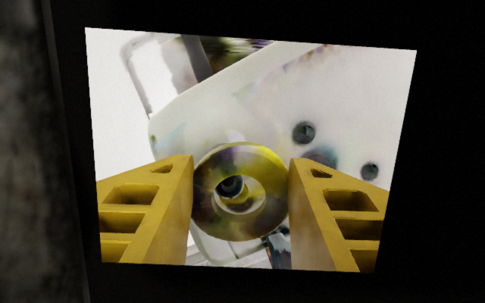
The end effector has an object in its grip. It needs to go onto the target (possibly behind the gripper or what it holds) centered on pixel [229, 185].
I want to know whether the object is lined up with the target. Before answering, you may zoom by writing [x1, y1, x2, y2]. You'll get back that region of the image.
[160, 90, 340, 270]
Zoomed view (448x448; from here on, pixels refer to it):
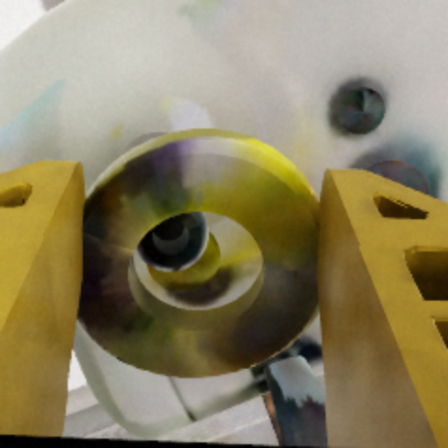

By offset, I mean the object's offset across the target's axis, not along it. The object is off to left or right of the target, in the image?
Right

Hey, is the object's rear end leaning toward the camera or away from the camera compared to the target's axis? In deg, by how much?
Away, 6.8°

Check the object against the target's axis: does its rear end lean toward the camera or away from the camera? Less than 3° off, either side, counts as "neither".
Away
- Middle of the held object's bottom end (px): (195, 251)
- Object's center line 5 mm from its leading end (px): (194, 270)
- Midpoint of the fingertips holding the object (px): (202, 195)
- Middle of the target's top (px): (172, 236)
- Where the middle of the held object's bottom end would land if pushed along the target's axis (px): (189, 232)
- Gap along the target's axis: 7.6 mm
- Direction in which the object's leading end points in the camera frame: [0.01, -0.39, 0.92]

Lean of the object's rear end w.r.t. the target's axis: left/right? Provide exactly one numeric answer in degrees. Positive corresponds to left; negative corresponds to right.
9.2

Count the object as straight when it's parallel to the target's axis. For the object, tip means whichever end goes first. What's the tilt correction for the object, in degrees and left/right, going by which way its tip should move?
9.2° left
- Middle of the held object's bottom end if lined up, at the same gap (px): (176, 255)
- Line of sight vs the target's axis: 20.3°
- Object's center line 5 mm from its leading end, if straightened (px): (199, 265)
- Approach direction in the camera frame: [-0.11, -0.25, 0.96]
